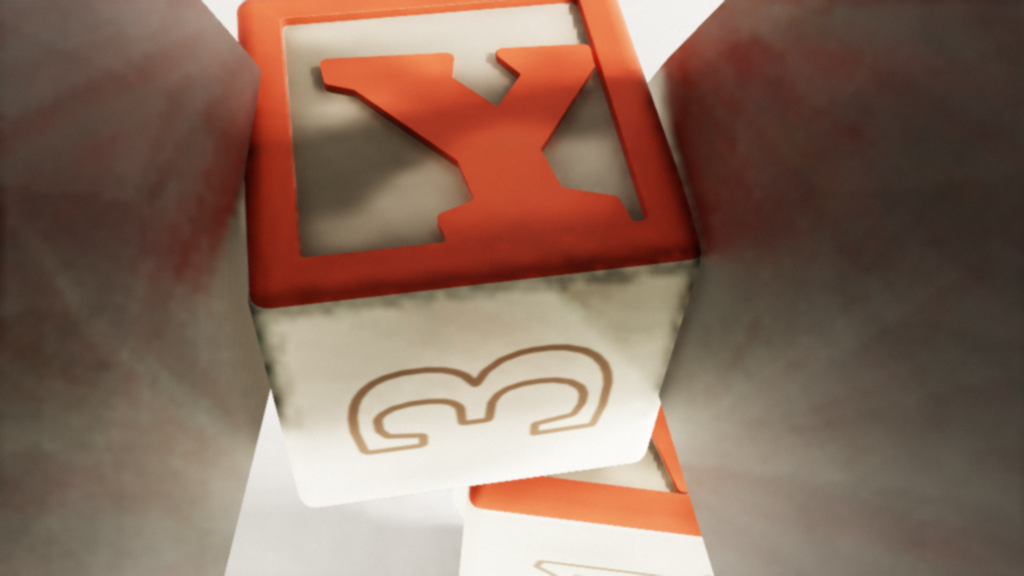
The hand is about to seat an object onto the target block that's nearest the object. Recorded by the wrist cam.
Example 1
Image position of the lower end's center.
(453, 344)
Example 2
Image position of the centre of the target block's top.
(645, 375)
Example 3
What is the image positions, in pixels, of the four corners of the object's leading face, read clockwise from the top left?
(282, 237), (576, 206), (648, 466), (301, 515)
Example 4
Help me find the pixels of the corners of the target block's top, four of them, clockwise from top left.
(506, 220), (802, 260), (806, 553), (464, 506)
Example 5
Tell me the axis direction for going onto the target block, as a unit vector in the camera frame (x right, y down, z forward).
[-0.06, 0.48, 0.87]
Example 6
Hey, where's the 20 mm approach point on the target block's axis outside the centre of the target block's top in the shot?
(687, 270)
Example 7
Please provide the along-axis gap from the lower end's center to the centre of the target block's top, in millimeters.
2.0 mm
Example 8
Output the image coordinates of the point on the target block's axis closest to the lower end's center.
(649, 365)
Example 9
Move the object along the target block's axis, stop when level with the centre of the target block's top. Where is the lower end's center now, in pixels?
(453, 354)
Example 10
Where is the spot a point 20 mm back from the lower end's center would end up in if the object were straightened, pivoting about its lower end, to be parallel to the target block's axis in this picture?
(456, 231)
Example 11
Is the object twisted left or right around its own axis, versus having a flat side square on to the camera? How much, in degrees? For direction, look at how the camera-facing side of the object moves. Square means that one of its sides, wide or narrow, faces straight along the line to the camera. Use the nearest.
Right, 8°
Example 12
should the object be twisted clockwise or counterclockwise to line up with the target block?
clockwise
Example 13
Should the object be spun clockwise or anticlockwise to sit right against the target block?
clockwise
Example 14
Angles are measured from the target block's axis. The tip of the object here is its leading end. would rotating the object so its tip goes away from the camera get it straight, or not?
yes
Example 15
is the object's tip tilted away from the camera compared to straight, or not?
no
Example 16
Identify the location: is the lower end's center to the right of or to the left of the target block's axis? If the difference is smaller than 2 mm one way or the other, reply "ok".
Left
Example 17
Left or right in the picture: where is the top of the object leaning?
Left
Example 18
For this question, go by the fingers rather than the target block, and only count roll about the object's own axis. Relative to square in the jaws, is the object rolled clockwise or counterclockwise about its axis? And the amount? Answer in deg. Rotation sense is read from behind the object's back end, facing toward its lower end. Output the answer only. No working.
Counterclockwise, 7°
